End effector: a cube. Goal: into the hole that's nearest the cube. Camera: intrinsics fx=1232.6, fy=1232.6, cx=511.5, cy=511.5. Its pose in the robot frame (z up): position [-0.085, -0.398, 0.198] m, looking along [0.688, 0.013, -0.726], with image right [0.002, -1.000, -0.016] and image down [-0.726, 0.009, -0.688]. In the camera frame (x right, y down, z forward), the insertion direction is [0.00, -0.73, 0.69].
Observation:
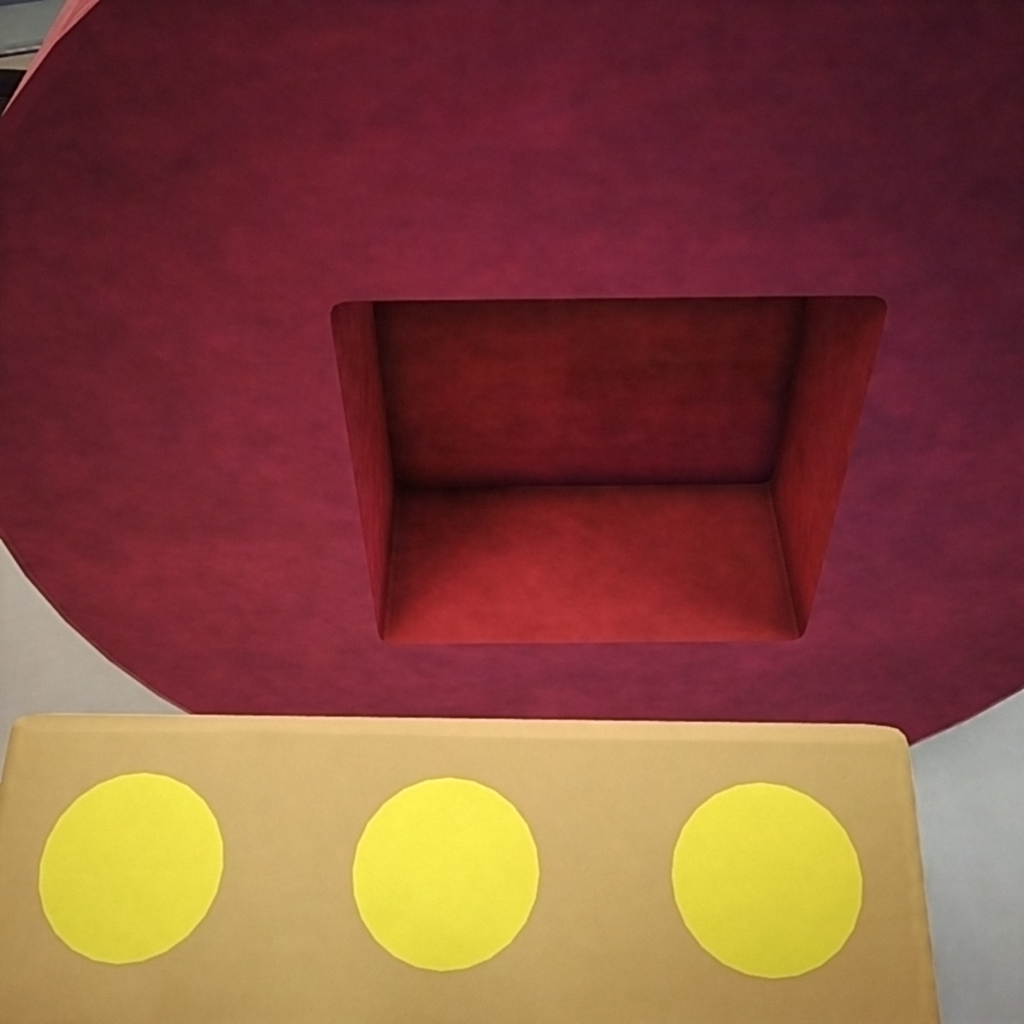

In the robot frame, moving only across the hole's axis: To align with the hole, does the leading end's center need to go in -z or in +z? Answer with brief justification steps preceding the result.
Move right ≈ 12.6 mm, along [0.00, -1.00, 0.02]
Move away from the camera ≈ 15.4 mm, along [0.00, -0.02, -1.00]
z: 12.6 × 0.02 + 15.4 × -1.0 = -15.1 mm
Answer: -z
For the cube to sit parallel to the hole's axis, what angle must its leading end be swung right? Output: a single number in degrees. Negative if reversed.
-2
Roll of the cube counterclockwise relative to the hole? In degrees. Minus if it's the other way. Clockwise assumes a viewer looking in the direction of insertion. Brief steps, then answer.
Across its leading end, its midline runs from (143, 793) to (822, 804)
Matched to the hole, that would run from (141, 792) to (821, 805)
So it's rolled about 1° counterclockwise
Answer: 1
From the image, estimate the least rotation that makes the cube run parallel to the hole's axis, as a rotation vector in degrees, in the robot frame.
[0, 20, 2]
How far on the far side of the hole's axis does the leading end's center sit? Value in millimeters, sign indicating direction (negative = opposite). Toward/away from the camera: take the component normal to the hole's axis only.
-15.4
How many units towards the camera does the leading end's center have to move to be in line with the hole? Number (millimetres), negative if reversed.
-15.4
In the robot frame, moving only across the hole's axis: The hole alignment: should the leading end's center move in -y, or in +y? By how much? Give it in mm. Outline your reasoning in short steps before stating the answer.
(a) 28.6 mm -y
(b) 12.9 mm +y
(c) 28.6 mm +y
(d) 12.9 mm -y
Move right ≈ 12.6 mm, along [0.00, -1.00, 0.02]
Move away from the camera ≈ 15.4 mm, along [0.00, -0.02, -1.00]
y: 12.6 × -1.0 + 15.4 × -0.02 = -12.9 mm
Answer: d
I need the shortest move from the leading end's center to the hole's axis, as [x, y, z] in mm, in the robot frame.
[0.0, -12.9, -15.2]
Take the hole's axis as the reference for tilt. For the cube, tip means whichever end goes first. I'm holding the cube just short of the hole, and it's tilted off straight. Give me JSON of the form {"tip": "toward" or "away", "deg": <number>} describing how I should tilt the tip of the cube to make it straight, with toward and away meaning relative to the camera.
{"tip": "away", "deg": 20}
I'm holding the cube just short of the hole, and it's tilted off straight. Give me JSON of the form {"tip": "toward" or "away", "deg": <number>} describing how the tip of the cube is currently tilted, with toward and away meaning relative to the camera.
{"tip": "toward", "deg": 20}
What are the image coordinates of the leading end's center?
(479, 798)
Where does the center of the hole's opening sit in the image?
(598, 494)
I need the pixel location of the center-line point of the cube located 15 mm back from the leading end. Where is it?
(472, 989)
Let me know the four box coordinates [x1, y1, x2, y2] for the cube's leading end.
[5, 705, 913, 856]
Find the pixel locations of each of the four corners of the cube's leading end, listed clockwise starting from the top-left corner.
(5, 705), (913, 717), (768, 856), (225, 846)
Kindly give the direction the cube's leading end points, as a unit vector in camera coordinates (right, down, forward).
[0.02, -0.91, 0.40]
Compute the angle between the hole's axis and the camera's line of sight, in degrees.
46°
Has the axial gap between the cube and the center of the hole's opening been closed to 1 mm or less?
No
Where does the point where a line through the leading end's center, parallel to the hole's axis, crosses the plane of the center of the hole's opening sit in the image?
(488, 401)
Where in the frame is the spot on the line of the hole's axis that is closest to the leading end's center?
(623, 882)
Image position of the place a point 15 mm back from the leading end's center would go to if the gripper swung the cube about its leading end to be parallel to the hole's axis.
(475, 973)
